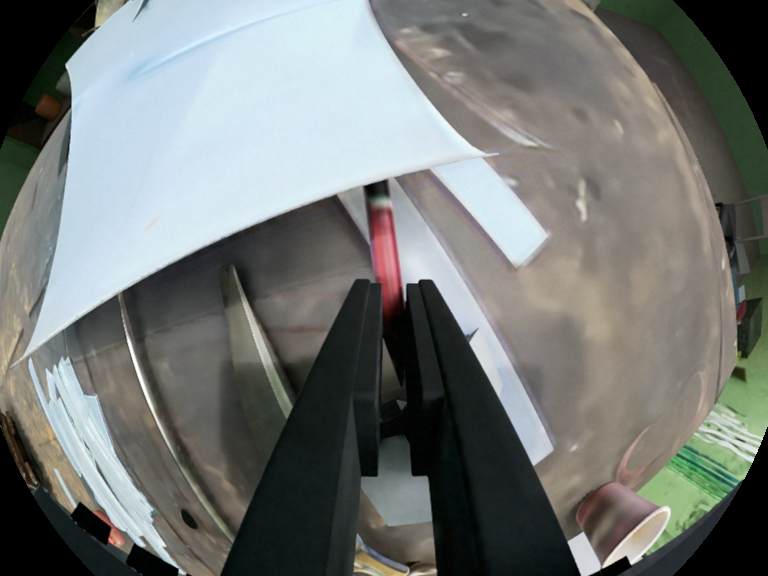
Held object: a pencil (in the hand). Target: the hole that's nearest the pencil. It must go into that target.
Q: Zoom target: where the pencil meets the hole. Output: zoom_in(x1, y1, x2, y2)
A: zoom_in(350, 220, 560, 430)
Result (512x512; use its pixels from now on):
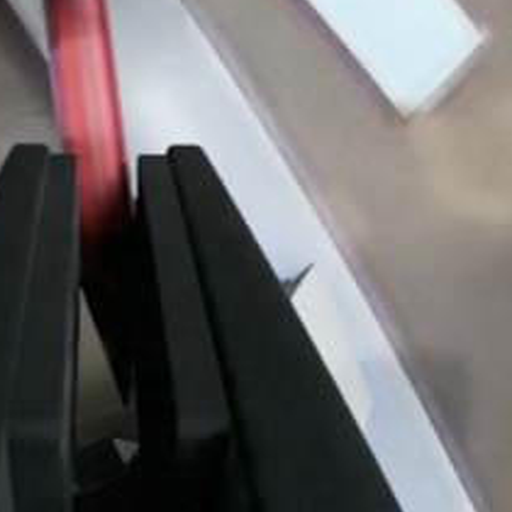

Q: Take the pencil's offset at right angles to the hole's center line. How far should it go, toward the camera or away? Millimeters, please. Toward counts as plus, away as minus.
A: +8.2 mm

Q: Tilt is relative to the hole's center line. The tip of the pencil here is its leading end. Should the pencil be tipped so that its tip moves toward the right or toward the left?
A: Its tip should move toward the right.

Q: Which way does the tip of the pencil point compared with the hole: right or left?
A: Left

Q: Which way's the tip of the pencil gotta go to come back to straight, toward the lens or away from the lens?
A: Toward
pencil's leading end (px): [126, 406]
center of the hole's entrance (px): [86, 466]
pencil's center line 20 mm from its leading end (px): [105, 239]
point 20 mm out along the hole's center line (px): [3, 299]
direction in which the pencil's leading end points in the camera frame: [0.13, 0.99, 0.04]
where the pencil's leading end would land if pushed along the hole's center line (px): [131, 418]
